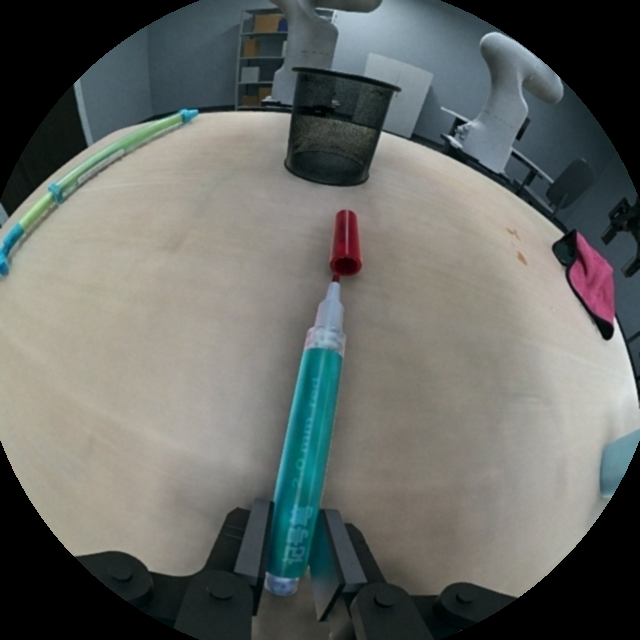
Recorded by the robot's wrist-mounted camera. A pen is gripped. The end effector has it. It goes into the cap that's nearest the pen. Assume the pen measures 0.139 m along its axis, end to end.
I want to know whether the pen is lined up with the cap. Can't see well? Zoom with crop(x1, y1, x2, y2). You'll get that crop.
crop(290, 210, 400, 320)
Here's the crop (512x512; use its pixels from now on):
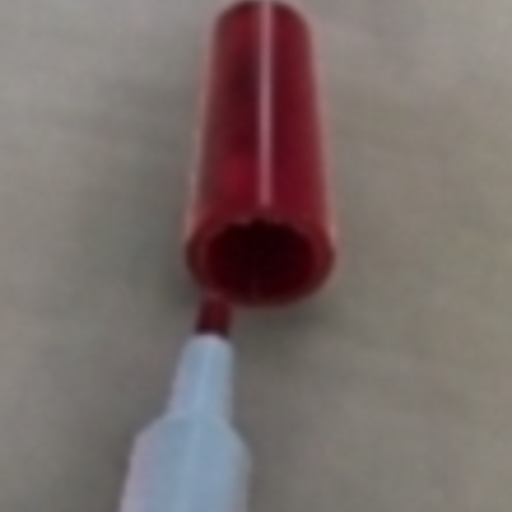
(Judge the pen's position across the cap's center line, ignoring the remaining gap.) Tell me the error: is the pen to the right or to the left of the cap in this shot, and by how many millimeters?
To the left, 4 millimeters
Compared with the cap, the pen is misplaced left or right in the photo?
Left
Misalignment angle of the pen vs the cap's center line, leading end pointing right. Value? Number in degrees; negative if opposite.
5
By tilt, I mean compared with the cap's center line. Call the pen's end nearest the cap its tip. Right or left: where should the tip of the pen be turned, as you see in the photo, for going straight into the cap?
left
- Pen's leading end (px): (217, 301)
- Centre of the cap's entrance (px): (259, 260)
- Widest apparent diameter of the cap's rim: 112 px
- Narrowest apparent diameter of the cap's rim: 77 px
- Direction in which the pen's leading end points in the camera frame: [0.16, -0.84, 0.52]
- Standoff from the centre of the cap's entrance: 7 mm
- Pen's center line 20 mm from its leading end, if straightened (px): (209, 458)
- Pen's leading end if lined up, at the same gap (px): (259, 306)
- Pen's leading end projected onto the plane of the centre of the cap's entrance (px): (219, 255)
